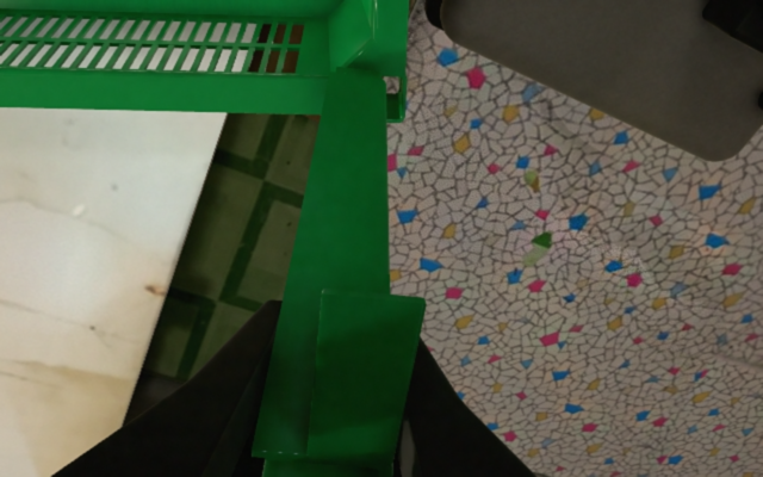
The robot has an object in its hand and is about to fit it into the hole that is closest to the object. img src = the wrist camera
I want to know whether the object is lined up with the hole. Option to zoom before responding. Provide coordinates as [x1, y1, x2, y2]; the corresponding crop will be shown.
[260, 10, 440, 190]
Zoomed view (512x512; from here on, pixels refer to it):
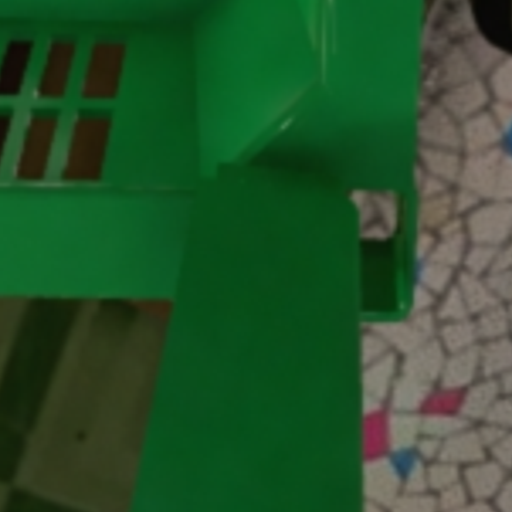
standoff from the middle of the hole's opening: 2.4 mm
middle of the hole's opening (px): (341, 252)
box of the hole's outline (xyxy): [276, 188, 408, 313]

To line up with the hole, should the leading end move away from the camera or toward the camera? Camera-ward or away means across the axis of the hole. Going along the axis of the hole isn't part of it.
away

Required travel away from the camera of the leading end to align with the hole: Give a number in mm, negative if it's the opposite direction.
3.6
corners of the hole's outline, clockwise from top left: (277, 188), (408, 191), (401, 313), (276, 310)
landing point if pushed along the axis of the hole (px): (276, 222)
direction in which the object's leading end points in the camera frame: [0.00, -0.55, 0.83]
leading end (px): (275, 230)

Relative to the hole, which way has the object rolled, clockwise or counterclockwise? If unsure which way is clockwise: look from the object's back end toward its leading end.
clockwise

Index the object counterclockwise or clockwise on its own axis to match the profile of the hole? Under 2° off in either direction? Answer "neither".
counterclockwise
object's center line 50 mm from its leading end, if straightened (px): (264, 410)

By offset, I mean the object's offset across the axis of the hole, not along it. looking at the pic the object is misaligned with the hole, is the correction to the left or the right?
to the right

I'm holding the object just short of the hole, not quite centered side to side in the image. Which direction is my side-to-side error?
Leftward.
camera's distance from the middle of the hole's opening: 23.2 cm
